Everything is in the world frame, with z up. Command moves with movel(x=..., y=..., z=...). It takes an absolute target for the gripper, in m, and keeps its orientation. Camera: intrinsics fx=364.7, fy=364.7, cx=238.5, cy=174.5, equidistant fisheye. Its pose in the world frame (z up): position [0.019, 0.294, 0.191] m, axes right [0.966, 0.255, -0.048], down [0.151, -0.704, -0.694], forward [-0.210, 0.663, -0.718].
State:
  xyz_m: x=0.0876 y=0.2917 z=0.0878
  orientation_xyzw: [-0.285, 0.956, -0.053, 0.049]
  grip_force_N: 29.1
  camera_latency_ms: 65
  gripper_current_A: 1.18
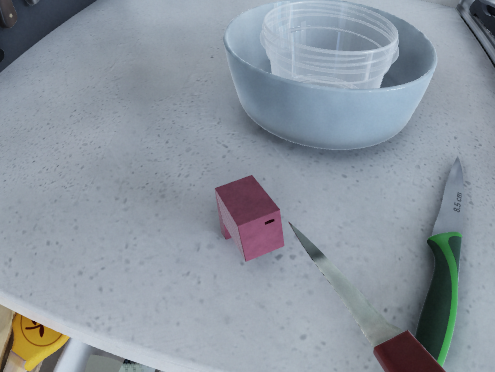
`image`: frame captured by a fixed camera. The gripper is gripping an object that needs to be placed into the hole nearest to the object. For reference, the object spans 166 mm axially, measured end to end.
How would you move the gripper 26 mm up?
movel(x=0.0876, y=0.2917, z=0.1138)

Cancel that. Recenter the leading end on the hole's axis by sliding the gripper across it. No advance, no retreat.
movel(x=0.0824, y=0.2872, z=0.0858)
